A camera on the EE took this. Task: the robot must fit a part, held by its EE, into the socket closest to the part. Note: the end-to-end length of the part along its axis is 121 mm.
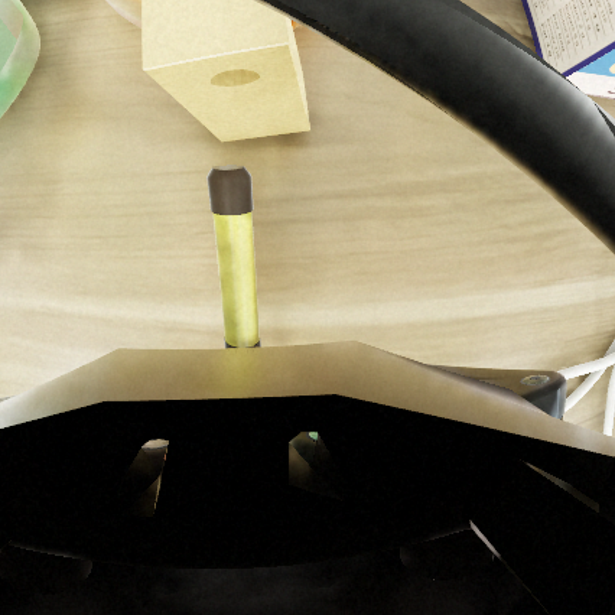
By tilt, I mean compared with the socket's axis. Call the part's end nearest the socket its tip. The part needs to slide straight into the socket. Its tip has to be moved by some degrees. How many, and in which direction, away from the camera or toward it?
22 degrees, away from the camera.
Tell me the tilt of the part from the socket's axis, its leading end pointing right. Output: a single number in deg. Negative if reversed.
2
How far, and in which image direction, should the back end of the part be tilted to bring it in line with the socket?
2° to the right
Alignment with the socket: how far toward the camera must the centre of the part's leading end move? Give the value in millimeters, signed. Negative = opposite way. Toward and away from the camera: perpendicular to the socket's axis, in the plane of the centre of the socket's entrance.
2.7
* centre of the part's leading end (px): (227, 167)
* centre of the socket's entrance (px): (234, 78)
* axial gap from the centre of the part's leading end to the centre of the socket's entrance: 27.6 mm
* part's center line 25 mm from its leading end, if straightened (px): (233, 250)
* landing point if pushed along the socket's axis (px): (221, 82)
